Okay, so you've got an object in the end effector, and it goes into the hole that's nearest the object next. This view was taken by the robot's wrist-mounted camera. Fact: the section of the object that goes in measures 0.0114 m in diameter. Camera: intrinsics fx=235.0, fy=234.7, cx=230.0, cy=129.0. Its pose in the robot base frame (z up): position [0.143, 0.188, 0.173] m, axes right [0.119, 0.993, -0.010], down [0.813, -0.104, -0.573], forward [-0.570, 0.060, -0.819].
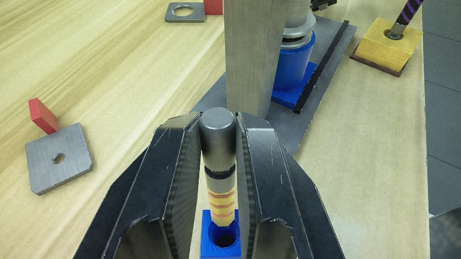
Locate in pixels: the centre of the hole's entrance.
x=223, y=231
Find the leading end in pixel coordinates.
x=223, y=215
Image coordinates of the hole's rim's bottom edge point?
x=223, y=248
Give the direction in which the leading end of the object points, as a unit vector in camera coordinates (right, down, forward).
[0.01, 0.71, 0.70]
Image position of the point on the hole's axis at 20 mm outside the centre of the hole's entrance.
x=222, y=221
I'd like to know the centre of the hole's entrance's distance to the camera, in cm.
12.8 cm
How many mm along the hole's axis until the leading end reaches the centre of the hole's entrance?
Can't tell exactly when looking along the axis: about 0 to 10 mm. A side view would settle it.
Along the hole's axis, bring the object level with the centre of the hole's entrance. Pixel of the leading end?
x=223, y=217
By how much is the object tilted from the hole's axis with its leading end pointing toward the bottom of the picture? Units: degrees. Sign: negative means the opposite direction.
10
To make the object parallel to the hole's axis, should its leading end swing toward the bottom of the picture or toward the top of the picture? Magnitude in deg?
10° up
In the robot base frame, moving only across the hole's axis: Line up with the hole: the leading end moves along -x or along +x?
+x
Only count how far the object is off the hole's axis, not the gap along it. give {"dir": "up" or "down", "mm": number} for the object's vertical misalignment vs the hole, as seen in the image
{"dir": "up", "mm": 7.0}
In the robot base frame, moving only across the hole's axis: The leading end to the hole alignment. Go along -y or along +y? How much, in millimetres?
0.4 mm -y
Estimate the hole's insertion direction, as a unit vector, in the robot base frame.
[0.00, 0.00, -1.00]
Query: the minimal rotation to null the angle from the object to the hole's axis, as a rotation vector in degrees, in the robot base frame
[1, 10, 0]
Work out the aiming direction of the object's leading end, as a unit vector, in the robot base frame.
[0.18, -0.03, -0.98]
